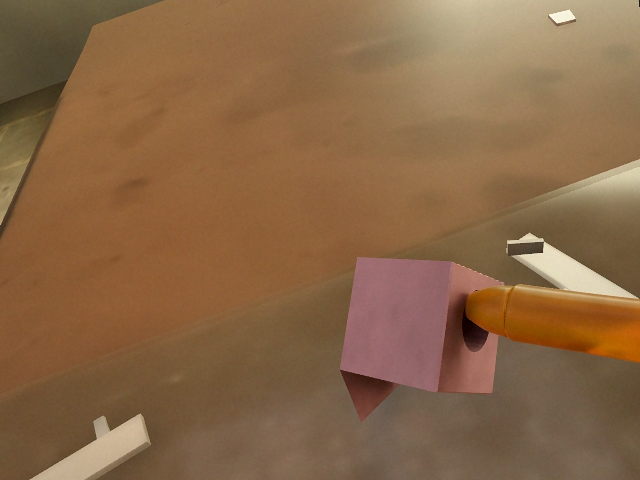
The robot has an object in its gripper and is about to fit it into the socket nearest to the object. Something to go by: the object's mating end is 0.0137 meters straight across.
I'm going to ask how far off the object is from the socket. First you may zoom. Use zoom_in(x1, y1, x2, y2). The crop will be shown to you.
zoom_in(360, 160, 640, 440)
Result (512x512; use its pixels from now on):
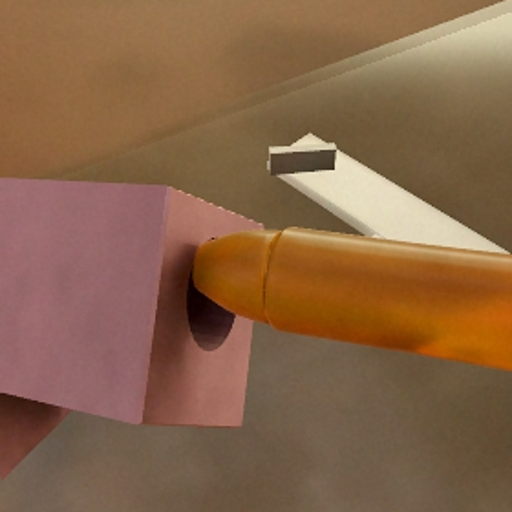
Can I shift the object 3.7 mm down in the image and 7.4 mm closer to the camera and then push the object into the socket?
Not yet. That move goes the wrong way. Tilt the object's back end 2° up in the image and 4° closer to the camera, pivoting on its leading end. Shift the object 3.7 mm down in the image and 7.4 mm farther from the camera. Then push it straight in.
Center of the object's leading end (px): [201, 266]
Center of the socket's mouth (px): [214, 294]
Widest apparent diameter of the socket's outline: 114 px
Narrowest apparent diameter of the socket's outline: 51 px
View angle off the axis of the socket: 64°
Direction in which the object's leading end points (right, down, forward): [-0.77, -0.06, 0.63]
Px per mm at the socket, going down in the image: 6.9
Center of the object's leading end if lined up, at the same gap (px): [222, 295]
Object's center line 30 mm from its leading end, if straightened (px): [436, 291]
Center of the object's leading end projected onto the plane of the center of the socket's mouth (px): [192, 265]
